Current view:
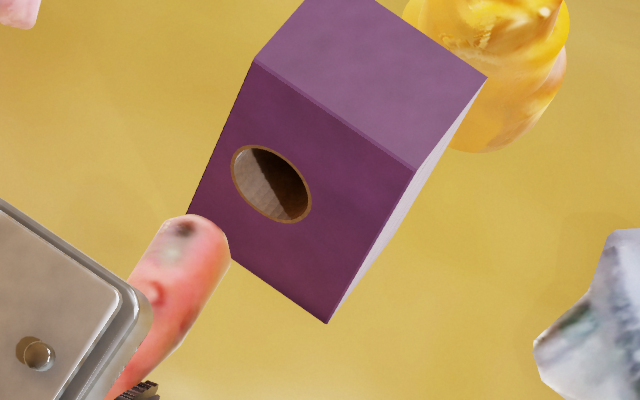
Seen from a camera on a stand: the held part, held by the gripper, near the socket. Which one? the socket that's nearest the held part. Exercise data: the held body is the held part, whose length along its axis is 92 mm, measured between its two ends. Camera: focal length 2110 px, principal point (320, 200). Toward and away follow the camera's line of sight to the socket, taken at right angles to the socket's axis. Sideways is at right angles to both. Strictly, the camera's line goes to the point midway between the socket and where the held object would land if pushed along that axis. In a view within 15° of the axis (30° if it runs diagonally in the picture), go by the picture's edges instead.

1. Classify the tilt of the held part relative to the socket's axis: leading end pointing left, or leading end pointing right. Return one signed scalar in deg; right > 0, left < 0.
-6
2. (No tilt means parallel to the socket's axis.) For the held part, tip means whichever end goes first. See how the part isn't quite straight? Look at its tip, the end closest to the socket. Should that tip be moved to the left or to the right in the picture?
Right
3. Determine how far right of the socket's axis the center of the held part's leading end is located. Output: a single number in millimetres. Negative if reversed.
-5.7
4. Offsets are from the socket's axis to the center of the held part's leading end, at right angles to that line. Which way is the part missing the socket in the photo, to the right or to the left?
It's missing it to the left.
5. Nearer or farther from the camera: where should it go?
nearer
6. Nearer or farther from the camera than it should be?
farther
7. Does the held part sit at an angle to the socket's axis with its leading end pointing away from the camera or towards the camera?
Towards
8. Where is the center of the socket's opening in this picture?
(271, 184)
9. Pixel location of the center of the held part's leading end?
(205, 232)
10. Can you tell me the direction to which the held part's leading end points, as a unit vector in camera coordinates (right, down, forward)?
[0.46, -0.74, 0.49]
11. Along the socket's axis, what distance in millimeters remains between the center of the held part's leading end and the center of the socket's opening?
17.1 mm
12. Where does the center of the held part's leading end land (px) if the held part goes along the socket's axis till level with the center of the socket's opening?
(237, 193)
